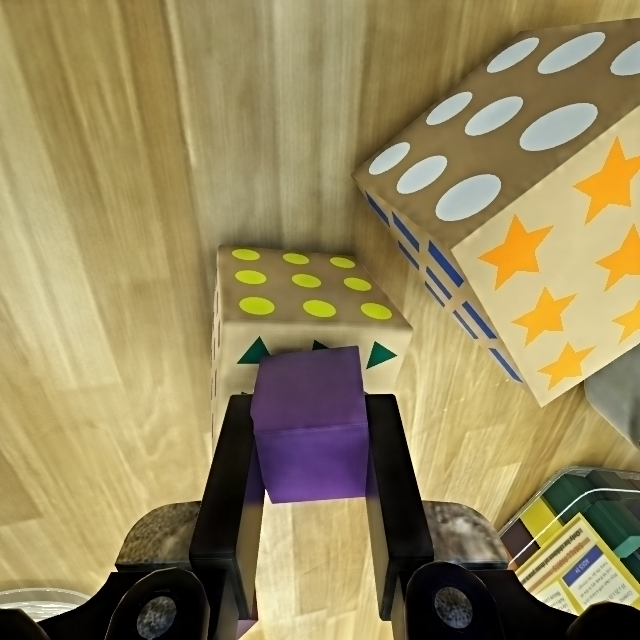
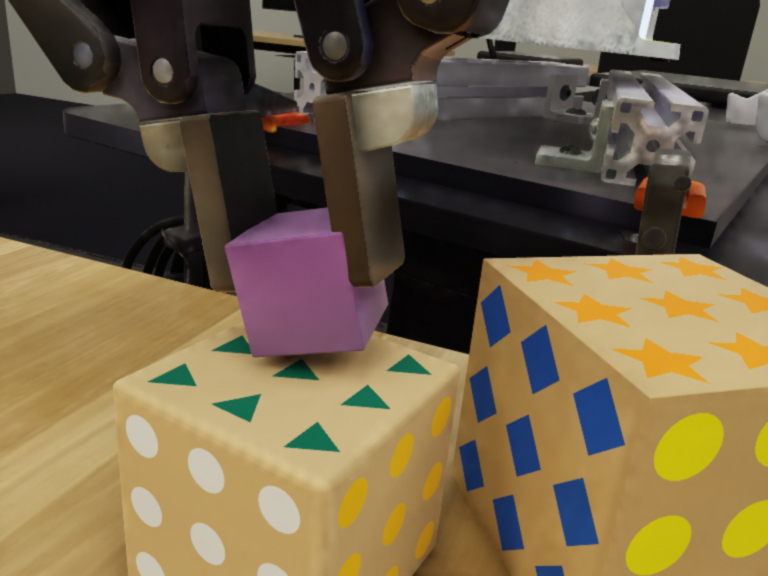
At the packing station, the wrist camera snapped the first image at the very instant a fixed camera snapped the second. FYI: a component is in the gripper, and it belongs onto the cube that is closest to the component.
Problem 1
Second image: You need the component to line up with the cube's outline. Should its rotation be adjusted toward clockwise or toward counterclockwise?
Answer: It should be adjusted toward clockwise.
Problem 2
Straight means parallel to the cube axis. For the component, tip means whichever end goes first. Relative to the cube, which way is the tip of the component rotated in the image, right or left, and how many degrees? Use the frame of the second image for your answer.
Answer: Right, 14 degrees
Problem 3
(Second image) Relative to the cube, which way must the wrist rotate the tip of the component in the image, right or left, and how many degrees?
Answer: Left, 14 degrees
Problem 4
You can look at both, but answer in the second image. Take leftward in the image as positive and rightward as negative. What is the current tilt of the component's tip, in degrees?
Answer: -14°
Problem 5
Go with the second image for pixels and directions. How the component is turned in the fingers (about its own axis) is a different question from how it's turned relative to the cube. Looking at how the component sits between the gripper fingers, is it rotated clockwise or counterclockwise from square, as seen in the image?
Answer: Counterclockwise
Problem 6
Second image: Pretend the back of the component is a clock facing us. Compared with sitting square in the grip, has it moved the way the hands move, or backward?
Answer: It has moved backward, 8°.
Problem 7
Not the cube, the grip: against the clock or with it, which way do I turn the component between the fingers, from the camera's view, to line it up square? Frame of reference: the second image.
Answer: with
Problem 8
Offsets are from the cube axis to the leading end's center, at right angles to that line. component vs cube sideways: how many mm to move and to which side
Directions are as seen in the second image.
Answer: 5.4 mm, left
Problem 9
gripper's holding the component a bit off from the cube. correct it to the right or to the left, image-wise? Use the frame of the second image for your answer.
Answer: to the left
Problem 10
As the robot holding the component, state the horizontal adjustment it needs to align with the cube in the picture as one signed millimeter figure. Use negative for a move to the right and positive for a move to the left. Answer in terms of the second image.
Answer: +5.4 mm
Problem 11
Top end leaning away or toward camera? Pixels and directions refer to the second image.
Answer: away
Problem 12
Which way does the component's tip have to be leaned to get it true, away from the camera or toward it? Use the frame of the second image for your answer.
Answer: Away
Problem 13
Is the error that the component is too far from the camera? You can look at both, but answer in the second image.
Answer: Yes
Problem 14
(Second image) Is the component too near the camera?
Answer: No
